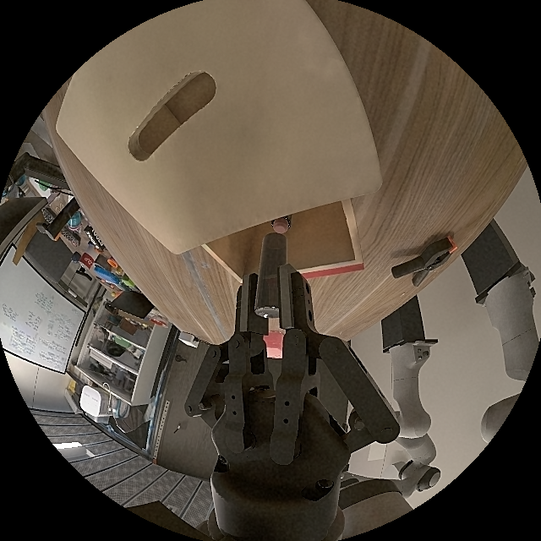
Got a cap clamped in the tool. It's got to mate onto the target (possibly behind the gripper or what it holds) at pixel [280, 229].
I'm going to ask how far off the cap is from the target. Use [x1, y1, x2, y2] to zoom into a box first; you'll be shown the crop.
[230, 190, 330, 290]
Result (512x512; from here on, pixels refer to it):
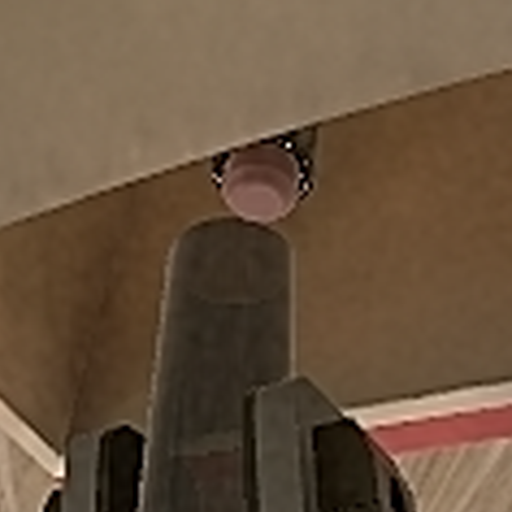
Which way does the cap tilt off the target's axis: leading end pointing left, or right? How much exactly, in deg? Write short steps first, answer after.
Leading end at (232, 263)
30 mm back along its center line: (220, 436)
If it were straight, that would be at (200, 434)
The difference has a component of 19.6 px right
At about 7.93 px/mm, that's 19.6 / 7.93 = 2.5 mm
Its tail end leans asin(2.5 / 30) = 5° that way, so its leading end points left
So: 5° left
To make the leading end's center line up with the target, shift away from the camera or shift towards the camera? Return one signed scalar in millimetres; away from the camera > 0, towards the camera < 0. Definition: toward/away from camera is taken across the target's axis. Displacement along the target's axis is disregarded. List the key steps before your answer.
Leading end at (232, 263), target at (257, 203)
Gap along the axis ≈ 9.8 mm
Pushed straight on, it lands at (241, 218)
Its miss has a component of 16.7 px away from the camera
Scale that way ≈ 4.82 px/mm
Offset = 16.7 / 4.82 = 3.5 mm
So: -3.5
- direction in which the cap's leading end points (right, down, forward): [0.07, -0.82, 0.57]
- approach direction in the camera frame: [0.15, -0.81, 0.57]
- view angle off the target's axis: 43°
